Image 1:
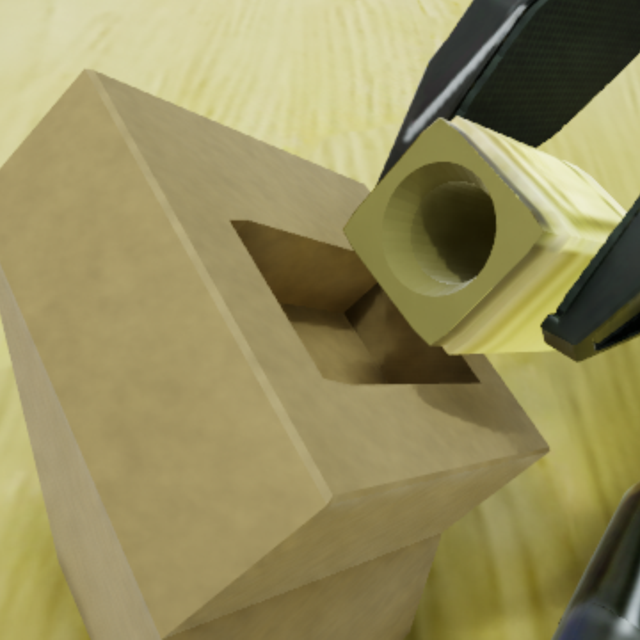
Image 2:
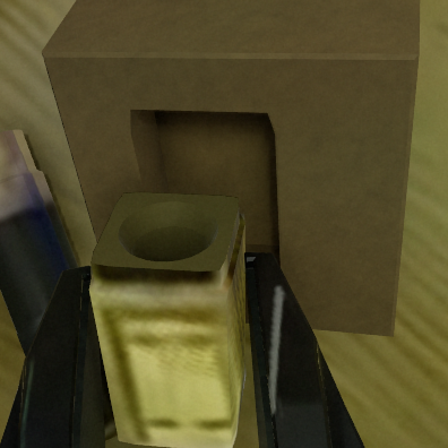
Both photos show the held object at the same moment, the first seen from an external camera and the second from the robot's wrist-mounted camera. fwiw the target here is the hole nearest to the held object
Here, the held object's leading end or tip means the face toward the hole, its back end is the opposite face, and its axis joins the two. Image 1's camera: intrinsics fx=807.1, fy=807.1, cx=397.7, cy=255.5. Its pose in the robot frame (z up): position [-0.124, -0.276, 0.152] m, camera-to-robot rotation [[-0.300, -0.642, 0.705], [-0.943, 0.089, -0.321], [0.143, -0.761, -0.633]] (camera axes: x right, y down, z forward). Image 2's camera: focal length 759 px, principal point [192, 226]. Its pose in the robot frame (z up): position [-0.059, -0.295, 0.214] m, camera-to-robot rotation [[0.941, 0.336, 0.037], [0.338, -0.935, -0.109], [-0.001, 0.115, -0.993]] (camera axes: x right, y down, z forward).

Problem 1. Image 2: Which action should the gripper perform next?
Tilt the held object's back end 8 degrees further from the camera, pivoting on its leading end. Turn it 2 degrees anticlockwise, as seen from its back end. Shift the held object 11.1 mm nearer to the camera. Then slide it straight in.
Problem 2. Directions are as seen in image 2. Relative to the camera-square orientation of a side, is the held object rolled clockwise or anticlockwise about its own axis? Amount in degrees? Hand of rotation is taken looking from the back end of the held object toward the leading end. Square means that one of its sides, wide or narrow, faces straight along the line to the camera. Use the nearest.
14 degrees anticlockwise
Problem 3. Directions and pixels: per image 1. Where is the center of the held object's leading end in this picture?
[464, 296]
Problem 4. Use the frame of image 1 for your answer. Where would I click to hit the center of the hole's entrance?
[369, 309]
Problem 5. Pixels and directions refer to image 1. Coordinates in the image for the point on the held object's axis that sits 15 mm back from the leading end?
[536, 219]
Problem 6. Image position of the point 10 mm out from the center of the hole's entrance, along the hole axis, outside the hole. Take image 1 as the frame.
[423, 261]
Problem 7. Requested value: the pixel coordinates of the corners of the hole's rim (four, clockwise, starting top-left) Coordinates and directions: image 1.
[225, 214], [397, 261], [481, 384], [327, 384]
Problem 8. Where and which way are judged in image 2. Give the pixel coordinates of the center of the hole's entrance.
[211, 209]
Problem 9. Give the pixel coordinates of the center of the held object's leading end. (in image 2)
[188, 283]
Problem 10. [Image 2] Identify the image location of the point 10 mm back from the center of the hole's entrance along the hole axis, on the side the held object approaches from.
[200, 248]
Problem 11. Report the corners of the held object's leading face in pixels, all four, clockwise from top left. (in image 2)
[119, 189], [245, 194], [249, 364], [142, 355]
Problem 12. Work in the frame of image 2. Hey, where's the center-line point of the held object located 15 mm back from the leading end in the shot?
[173, 342]
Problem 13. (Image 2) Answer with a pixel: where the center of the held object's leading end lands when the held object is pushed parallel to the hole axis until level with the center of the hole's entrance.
[199, 249]
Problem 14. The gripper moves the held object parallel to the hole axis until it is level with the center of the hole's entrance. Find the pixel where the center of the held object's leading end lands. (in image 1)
[419, 335]
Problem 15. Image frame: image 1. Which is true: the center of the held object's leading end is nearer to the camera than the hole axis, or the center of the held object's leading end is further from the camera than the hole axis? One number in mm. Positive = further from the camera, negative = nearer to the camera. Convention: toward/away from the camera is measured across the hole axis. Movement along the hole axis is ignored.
8.5
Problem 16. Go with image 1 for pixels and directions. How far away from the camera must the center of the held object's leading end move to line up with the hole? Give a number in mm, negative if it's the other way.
-8.5
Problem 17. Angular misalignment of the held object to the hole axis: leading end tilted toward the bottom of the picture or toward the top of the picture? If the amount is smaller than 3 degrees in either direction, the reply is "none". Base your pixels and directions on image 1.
Down
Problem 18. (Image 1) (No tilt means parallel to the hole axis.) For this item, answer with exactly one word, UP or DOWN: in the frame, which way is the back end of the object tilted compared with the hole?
UP
